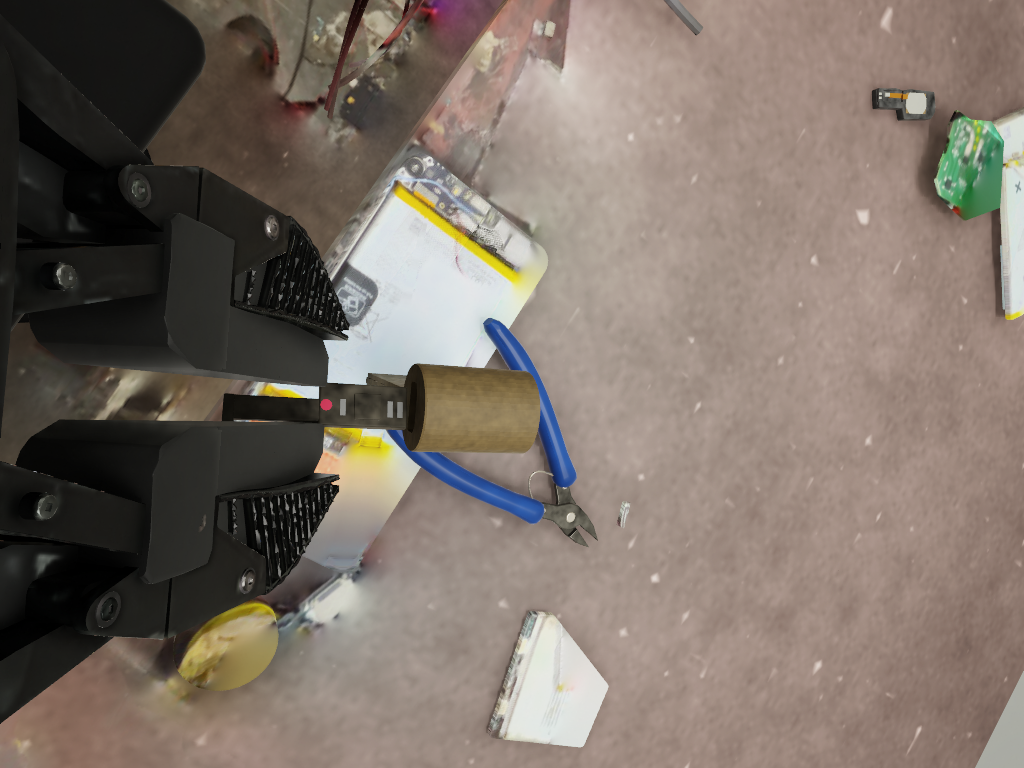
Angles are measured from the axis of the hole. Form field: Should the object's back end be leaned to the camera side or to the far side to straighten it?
The back end should be leaned 4° to the camera side.
